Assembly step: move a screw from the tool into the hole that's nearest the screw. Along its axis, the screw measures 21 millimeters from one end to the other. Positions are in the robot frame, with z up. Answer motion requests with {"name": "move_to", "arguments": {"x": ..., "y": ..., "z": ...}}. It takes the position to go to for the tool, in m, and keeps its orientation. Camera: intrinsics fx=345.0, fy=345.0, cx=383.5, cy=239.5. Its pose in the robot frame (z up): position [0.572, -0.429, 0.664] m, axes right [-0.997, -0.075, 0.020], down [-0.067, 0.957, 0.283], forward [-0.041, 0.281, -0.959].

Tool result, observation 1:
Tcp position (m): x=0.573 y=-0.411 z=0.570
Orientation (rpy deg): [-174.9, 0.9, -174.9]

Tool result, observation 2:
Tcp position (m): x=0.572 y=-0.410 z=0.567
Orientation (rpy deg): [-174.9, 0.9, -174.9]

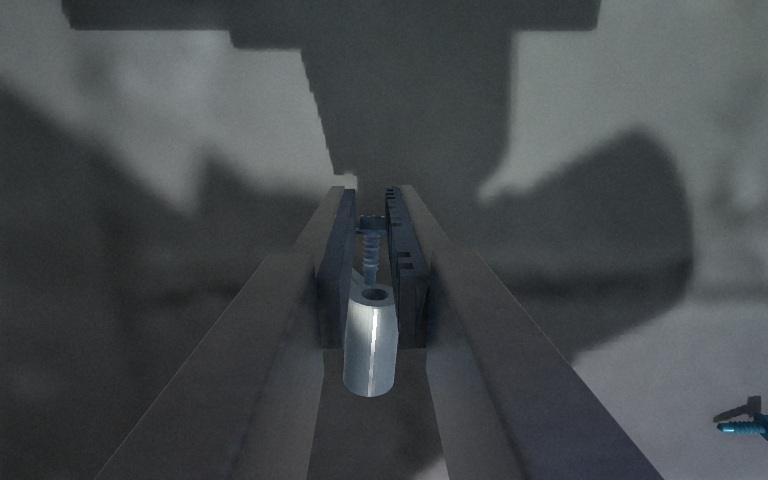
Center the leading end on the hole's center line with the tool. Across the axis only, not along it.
{"name": "move_to", "arguments": {"x": 0.570, "y": -0.410, "z": 0.571}}
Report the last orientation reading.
[-174.9, 0.9, -174.9]
